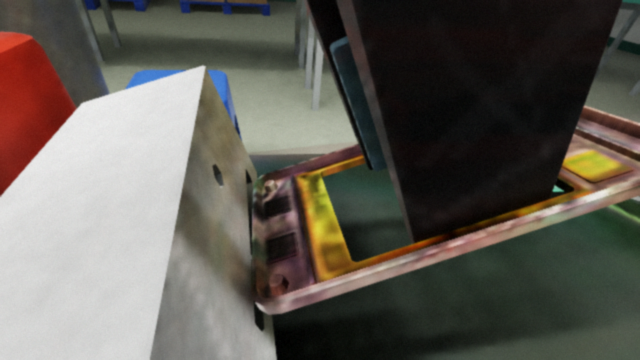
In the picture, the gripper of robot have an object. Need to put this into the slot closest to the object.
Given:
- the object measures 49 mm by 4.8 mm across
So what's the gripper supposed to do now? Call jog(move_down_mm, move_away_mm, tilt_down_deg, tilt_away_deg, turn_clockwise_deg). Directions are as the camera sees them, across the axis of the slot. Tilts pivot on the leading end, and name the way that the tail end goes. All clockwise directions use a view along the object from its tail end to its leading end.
jog(-0.2, 0.0, 0, 1, -9)

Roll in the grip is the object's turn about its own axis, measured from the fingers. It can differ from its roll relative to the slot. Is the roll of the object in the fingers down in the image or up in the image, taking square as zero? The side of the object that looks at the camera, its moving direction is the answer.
Up

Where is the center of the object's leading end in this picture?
(255, 232)

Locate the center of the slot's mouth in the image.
(253, 232)

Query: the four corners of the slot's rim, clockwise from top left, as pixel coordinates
(245, 167), (251, 179), (264, 334), (255, 324)

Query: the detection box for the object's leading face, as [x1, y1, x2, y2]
[249, 180, 258, 312]

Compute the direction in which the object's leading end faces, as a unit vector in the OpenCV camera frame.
[-0.95, 0.31, -0.01]

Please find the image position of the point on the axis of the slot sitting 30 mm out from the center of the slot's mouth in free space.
(363, 196)

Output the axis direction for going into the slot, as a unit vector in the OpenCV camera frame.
[-0.95, 0.31, -0.03]

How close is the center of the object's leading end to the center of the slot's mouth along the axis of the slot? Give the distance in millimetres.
0.5 mm

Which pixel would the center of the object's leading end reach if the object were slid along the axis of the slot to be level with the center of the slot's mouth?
(253, 233)

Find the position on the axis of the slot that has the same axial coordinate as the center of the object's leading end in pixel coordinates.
(254, 232)
